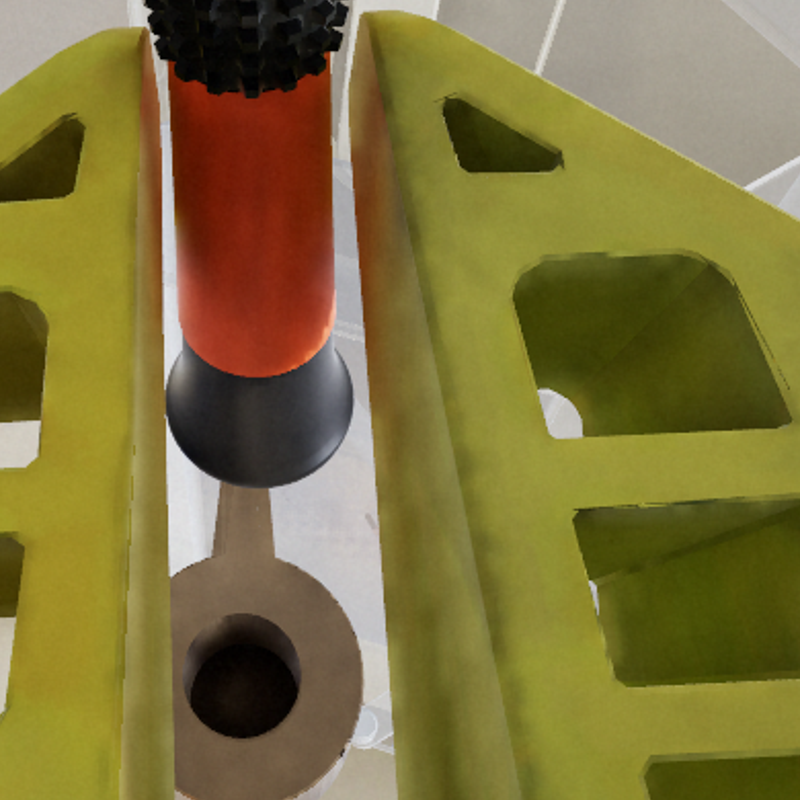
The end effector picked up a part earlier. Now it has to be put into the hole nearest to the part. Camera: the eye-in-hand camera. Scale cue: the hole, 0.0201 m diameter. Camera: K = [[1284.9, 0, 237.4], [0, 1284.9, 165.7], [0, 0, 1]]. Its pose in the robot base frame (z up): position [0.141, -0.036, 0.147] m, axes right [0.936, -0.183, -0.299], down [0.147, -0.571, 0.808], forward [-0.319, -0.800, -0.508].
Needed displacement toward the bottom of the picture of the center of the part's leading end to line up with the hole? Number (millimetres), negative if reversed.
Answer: -2
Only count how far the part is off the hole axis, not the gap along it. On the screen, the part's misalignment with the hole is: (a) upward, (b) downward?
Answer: (b) downward
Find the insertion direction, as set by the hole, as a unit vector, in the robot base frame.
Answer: [-0.17, -0.99, 0.00]
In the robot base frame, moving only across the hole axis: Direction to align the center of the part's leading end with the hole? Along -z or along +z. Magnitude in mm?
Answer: 0 mm
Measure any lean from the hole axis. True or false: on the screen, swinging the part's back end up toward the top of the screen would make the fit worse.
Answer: True
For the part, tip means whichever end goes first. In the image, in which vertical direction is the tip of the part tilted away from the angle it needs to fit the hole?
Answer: Down
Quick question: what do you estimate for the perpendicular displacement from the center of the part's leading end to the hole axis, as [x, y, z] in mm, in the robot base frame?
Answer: [-4.4, 0.8, -0.5]
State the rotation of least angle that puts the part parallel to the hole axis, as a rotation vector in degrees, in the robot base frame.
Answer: [4, -1, -1]
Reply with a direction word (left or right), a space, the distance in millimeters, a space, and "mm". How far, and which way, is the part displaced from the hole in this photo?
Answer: right 4 mm
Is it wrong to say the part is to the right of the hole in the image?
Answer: No
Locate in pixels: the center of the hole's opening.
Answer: [241, 674]
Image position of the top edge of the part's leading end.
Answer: [258, 322]
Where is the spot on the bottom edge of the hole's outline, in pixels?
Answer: [241, 738]
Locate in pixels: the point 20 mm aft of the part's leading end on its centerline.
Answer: [255, 285]
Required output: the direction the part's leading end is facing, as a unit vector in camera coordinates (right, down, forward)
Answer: [0.03, 0.60, 0.80]
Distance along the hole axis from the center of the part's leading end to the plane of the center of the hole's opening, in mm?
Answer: Can't tell exactly from nearly end-on: roughly 114 to 138 mm. A side view would settle it.
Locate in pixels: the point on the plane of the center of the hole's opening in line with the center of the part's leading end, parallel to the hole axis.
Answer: [266, 685]
